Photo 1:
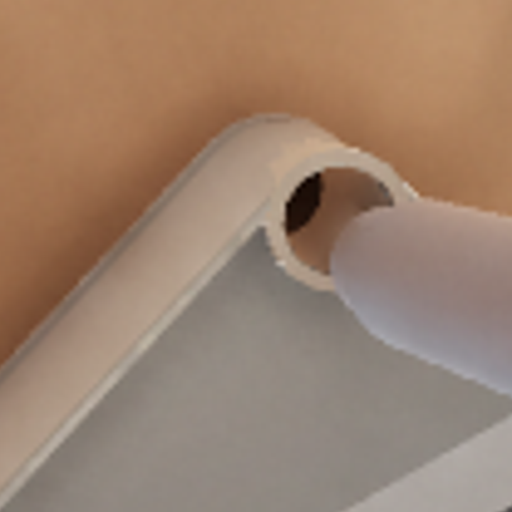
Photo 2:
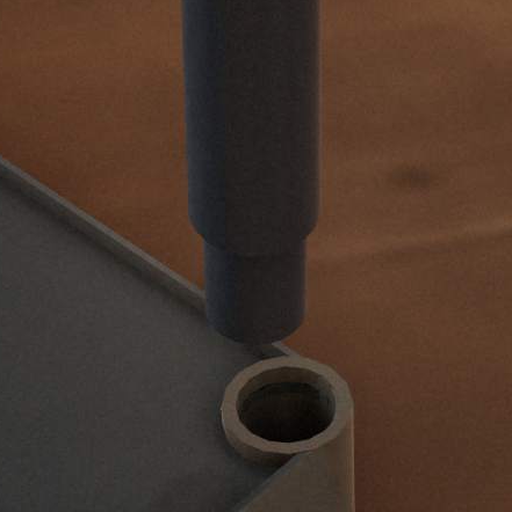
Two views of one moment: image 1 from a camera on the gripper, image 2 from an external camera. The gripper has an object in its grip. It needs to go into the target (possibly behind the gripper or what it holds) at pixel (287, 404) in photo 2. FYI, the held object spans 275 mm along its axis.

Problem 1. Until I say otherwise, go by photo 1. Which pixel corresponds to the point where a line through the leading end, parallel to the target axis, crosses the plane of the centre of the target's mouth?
(358, 248)
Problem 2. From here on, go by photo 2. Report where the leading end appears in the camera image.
(256, 306)
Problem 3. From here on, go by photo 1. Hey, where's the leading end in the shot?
(387, 263)
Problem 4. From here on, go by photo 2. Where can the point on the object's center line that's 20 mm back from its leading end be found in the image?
(254, 195)
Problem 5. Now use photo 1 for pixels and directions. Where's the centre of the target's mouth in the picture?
(340, 220)
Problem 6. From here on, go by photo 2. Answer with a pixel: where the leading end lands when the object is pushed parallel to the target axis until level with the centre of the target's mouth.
(260, 416)
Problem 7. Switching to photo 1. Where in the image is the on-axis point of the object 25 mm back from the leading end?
(435, 279)
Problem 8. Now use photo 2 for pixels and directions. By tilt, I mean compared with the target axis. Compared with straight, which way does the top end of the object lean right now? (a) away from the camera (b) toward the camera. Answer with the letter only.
b
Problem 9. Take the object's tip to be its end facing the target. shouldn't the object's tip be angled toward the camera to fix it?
yes
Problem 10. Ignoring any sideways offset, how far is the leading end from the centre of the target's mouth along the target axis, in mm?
20 mm
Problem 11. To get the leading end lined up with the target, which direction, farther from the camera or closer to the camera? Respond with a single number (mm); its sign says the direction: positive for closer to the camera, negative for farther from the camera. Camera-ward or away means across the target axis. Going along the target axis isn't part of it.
-2
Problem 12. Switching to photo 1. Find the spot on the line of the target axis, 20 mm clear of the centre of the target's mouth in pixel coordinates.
(368, 233)
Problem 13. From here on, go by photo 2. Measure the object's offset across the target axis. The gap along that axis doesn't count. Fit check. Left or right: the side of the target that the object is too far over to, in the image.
Left
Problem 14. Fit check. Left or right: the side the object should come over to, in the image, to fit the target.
Right
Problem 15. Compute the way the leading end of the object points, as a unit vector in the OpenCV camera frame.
[0.02, 0.69, 0.73]
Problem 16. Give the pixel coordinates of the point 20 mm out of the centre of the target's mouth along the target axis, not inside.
(283, 295)
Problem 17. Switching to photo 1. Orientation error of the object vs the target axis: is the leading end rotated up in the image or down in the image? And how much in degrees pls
1° down
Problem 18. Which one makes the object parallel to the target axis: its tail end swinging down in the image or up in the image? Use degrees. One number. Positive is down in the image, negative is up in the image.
+1
